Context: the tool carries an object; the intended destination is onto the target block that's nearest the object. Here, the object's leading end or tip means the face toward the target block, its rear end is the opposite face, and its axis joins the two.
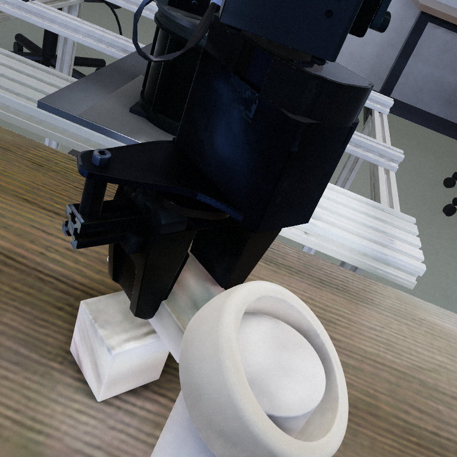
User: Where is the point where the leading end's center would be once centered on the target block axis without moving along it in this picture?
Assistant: x=129, y=315
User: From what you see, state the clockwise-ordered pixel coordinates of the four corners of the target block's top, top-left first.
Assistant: x=79, y=299, x=143, y=284, x=178, y=333, x=112, y=354
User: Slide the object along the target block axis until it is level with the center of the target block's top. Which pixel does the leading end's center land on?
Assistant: x=169, y=300
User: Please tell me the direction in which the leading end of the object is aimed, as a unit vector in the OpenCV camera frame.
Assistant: [-0.32, 0.78, 0.53]
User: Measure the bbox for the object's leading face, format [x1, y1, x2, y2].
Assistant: [106, 249, 236, 364]
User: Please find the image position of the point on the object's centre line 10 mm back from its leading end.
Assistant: x=175, y=282
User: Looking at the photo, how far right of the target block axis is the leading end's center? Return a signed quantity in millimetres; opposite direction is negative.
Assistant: +13.1
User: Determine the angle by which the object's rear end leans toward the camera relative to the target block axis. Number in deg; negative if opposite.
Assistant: 0
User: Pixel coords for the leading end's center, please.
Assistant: x=169, y=300
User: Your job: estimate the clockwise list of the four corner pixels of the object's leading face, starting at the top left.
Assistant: x=106, y=260, x=162, y=249, x=236, y=343, x=177, y=364
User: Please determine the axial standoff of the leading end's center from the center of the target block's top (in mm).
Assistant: 0.2 mm
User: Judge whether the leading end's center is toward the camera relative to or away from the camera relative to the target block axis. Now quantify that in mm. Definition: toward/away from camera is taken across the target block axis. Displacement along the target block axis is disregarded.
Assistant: Away, 15.2 mm
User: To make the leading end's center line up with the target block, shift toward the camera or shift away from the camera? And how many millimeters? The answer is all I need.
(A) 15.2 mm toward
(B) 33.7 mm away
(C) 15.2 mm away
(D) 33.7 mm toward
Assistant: A
